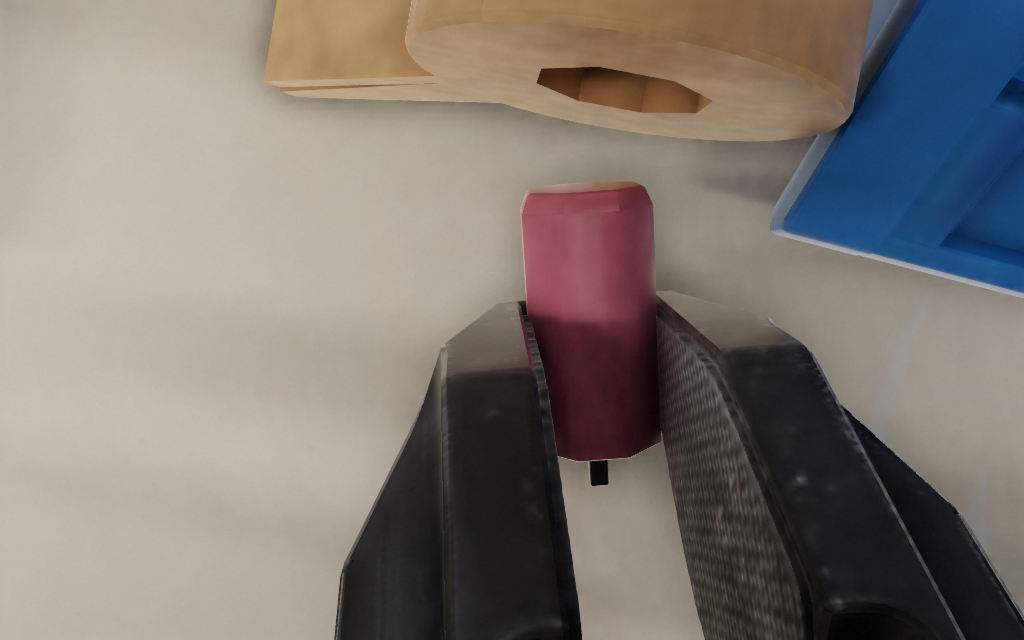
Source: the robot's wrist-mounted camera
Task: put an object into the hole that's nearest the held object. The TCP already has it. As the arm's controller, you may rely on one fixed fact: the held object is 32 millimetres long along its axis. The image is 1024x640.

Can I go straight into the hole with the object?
Not yet. Swing the object's tail end 13° to the left and 11° nearer to the camera, pivoting on its leading end. Shift the object 2.0 mm to the right and 6.9 mm nearer to the camera. Then guide it straight in.
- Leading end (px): (583, 186)
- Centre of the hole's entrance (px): (622, 91)
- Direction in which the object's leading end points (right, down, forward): [-0.07, -0.97, -0.21]
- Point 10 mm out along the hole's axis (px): (603, 197)
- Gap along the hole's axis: 8.5 mm
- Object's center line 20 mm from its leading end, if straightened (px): (549, 380)
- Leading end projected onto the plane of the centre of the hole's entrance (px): (598, 102)
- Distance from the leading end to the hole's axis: 7.2 mm
